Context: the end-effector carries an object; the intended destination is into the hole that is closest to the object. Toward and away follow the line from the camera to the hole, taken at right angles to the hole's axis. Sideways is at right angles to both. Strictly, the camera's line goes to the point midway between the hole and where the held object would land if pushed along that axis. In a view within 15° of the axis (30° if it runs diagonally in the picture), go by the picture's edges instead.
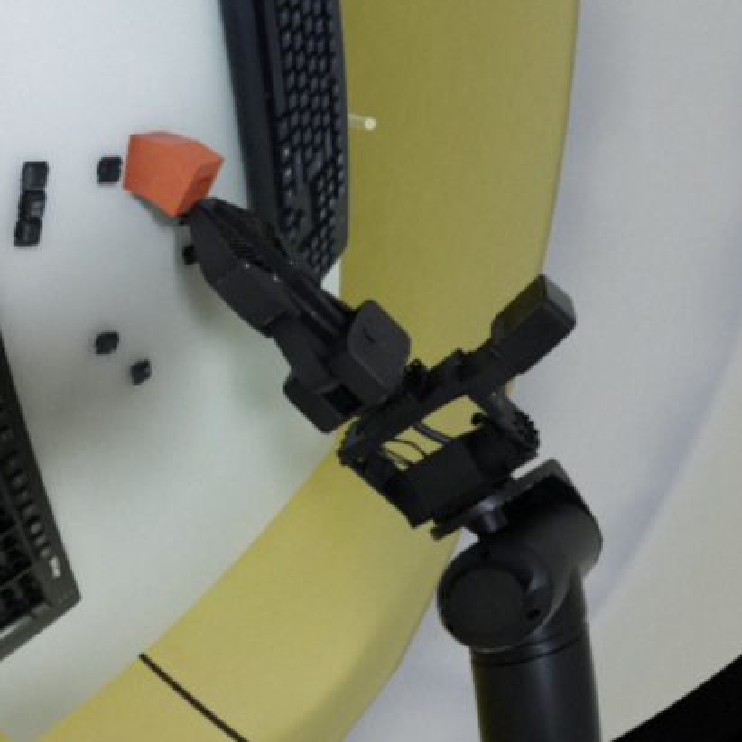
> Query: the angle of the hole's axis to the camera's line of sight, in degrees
69
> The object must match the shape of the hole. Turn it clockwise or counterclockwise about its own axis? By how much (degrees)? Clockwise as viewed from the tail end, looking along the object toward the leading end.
Hard to tell from this view: somewhere between 6° counterclockwise and 38° counterclockwise. I'd look again from closer, or from another side.
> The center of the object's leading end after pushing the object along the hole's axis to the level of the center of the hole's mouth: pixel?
(192, 202)
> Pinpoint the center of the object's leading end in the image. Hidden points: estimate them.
(195, 204)
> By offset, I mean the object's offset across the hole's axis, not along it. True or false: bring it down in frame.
False
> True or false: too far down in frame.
True
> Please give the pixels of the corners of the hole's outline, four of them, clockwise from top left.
(197, 179), (212, 175), (200, 199), (184, 204)
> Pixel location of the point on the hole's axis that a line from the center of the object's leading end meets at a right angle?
(202, 192)
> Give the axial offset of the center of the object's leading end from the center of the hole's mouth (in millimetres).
3
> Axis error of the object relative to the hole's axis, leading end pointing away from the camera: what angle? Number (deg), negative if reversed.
-8
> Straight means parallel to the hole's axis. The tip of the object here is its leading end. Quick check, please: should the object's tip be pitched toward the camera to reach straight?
No
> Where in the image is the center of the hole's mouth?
(199, 189)
